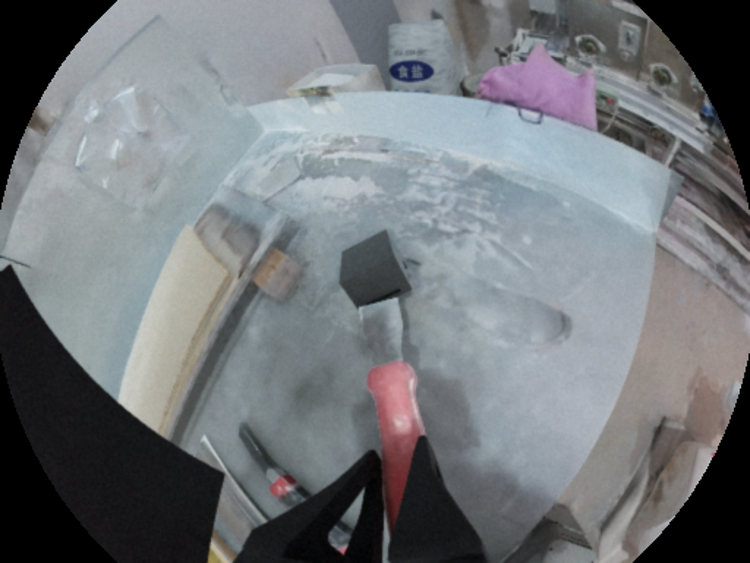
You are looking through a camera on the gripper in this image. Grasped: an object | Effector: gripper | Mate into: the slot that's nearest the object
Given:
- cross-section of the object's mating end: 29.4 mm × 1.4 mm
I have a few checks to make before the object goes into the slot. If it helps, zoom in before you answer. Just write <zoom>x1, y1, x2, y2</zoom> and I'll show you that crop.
<zoom>270, 180, 510, 420</zoom>
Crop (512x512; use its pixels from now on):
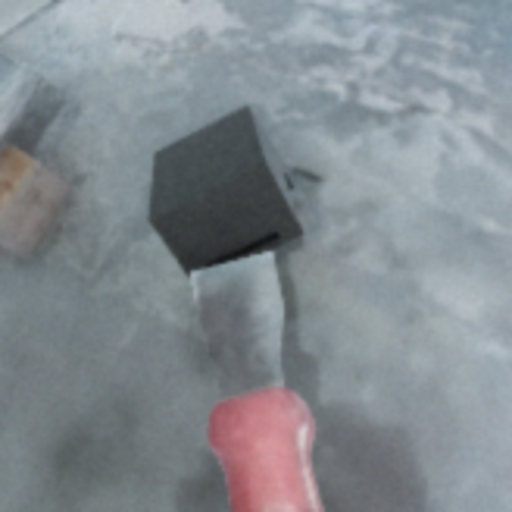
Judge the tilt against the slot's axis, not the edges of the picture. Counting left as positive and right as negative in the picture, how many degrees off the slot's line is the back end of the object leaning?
-2.0°
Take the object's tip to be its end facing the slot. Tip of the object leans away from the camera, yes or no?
No
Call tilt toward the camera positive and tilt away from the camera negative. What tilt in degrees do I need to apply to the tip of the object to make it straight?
-9.7°
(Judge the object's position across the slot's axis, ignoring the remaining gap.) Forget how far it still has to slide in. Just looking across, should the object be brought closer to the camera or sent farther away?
farther away
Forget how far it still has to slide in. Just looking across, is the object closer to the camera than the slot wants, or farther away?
closer
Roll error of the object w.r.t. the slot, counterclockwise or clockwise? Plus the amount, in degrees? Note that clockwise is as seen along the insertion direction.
11.4 degrees clockwise
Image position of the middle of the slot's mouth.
(240, 252)
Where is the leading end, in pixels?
(231, 262)
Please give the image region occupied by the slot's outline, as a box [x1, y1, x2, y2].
[204, 233, 278, 270]
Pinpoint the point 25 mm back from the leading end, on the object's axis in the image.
(241, 317)
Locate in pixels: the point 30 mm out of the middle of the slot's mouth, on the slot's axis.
(249, 303)
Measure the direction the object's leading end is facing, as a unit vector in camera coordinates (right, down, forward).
[-0.12, -0.65, 0.75]
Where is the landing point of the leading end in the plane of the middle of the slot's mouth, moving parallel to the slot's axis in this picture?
(228, 239)
